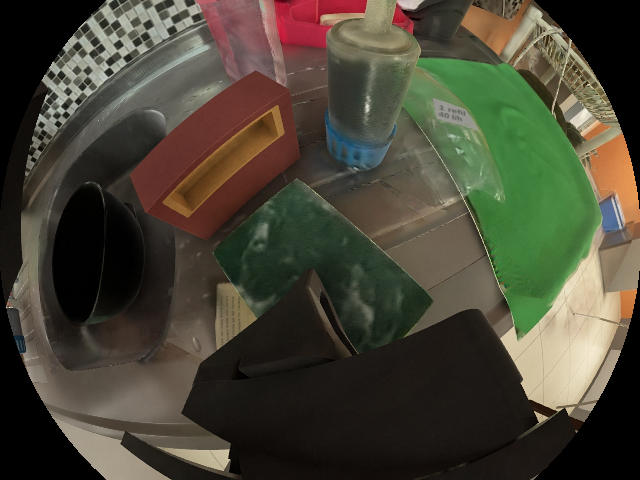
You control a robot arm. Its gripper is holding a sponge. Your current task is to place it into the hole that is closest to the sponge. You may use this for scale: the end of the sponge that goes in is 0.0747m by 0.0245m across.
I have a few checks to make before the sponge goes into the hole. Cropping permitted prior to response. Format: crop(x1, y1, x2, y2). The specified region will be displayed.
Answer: crop(130, 90, 520, 480)
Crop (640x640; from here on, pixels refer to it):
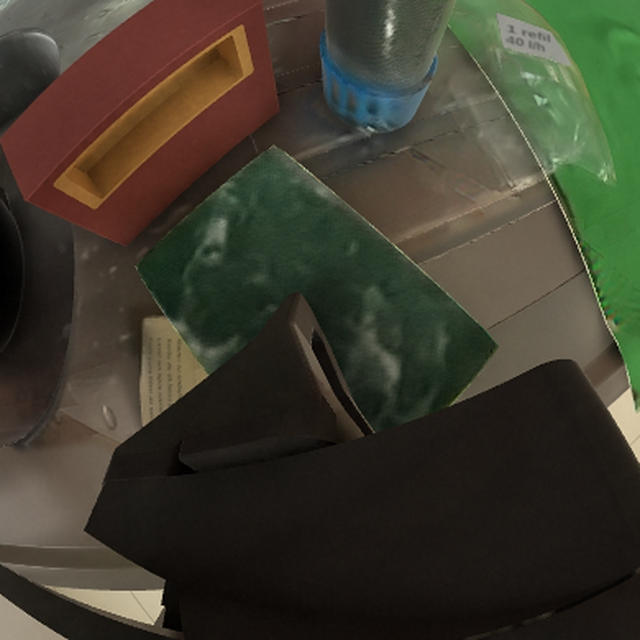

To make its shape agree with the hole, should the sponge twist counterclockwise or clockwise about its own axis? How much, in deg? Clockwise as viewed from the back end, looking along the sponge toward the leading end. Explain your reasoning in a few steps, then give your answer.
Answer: Across its leading end, its midline runs from (148, 273) to (278, 159)
Matched to the hole, that would run from (149, 273) to (277, 157)
So it's rolled about 2° clockwise
Answer: 2 deg counterclockwise

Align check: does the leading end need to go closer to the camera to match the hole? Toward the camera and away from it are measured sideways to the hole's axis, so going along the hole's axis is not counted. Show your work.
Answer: Leading end at (212, 214), hole at (159, 118)
Gap along the axis ≈ 29.1 mm
Pushed straight in, it lands at (173, 170)
Its miss has a component of 48.2 px farther from the camera
Scale that way ≈ 1.4 px/mm
Offset = 48.2 / 1.4 = 34.4 mm
Answer: yes

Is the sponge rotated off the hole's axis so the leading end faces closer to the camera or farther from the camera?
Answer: farther
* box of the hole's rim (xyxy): [64, 33, 244, 199]
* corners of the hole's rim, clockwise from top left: (64, 176), (232, 33), (244, 76), (101, 199)
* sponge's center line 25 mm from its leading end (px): (247, 254)
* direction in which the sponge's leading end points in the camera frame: [-0.67, -0.65, 0.36]
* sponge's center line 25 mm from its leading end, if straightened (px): (251, 257)
